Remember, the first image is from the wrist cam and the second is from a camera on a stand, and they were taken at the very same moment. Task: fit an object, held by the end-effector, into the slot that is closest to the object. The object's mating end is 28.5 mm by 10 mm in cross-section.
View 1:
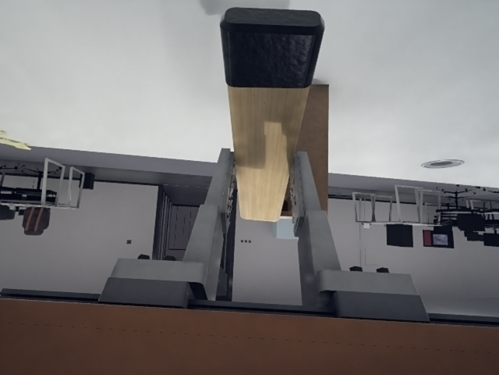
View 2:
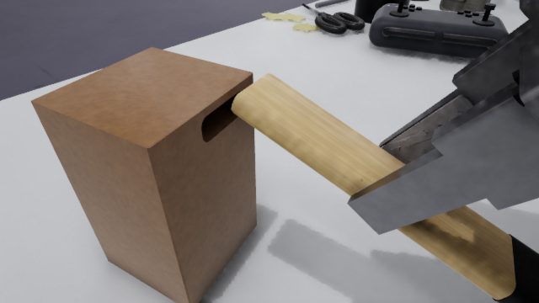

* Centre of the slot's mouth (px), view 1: (272, 202)
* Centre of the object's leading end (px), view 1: (259, 214)
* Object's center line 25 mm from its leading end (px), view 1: (260, 199)
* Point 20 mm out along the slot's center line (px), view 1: (273, 200)
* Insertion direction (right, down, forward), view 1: [0.04, 0.14, 0.99]
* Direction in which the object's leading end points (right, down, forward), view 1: [0.01, 0.49, 0.87]
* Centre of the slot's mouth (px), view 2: (224, 115)
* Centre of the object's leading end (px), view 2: (250, 90)
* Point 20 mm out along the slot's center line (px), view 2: (265, 128)
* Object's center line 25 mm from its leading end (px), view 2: (298, 124)
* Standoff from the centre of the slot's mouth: 7.4 mm
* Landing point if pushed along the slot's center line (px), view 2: (235, 86)
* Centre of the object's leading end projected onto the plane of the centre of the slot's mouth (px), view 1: (260, 215)
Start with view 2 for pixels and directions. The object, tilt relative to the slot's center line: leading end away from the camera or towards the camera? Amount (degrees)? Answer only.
12° towards
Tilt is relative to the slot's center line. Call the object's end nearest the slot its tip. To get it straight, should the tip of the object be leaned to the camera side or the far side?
Lean it 12° to the far side.
